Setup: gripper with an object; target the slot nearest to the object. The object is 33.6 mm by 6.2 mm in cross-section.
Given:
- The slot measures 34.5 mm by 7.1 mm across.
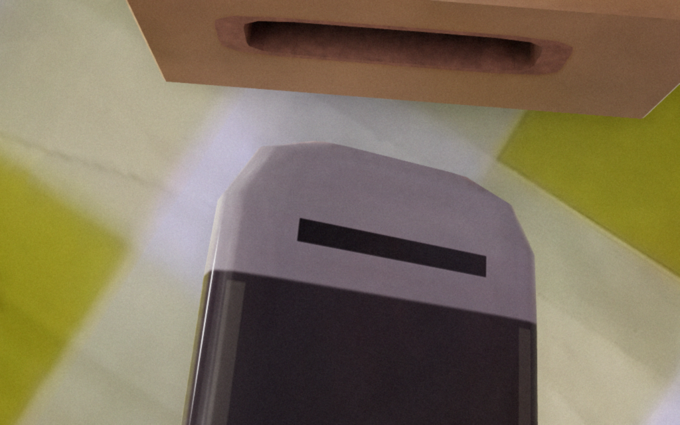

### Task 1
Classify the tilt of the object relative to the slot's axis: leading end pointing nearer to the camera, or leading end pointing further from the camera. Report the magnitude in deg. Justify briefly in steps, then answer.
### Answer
Leading end at (389, 165)
20 mm back along its center line: (376, 364)
If it were straight, that would be at (378, 365)
The difference has a component of 0.4 px nearer to the camera
At about 0.86 px/mm, that's 0.4 / 0.86 = 0.5 mm
Its back end leans asin(0.5 / 20) = 1° that way, so its leading end points further from the camera
Final answer: 1° further
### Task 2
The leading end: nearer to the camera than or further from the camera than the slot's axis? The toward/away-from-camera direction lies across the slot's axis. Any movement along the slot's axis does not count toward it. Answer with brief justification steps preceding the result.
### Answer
Leading end at (389, 165), slot at (391, 46)
Gap along the axis ≈ 16.9 mm
Pushed straight in, it lands at (398, 22)
Its miss has a component of 24.5 px nearer to the camera
Scale that way ≈ 4.91 px/mm
Offset = 24.5 / 4.91 = 5.0 mm
Final answer: nearer
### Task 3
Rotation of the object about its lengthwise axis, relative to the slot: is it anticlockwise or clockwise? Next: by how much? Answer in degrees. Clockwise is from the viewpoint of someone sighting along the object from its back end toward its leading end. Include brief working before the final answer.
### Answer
Across its leading end, its midline runs from (270, 136) to (494, 191)
Matched to the slot, that would run from (266, 154) to (513, 176)
So it's rolled about 21° clockwise
Final answer: 21° clockwise
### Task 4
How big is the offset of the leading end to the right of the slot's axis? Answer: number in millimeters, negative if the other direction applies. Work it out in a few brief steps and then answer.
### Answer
Leading end at (389, 165), slot at (391, 46)
Gap along the axis ≈ 16.9 mm
Pushed straight in, it lands at (398, 22)
Its miss has a component of 5.0 px to the right
Scale that way ≈ 8.82 px/mm
Offset = 5.0 / 8.82 = 0.6 mm
Final answer: 0.6
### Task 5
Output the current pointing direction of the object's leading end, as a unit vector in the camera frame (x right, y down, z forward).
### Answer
[0.09, -0.94, 0.32]
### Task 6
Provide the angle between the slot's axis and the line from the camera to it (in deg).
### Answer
58
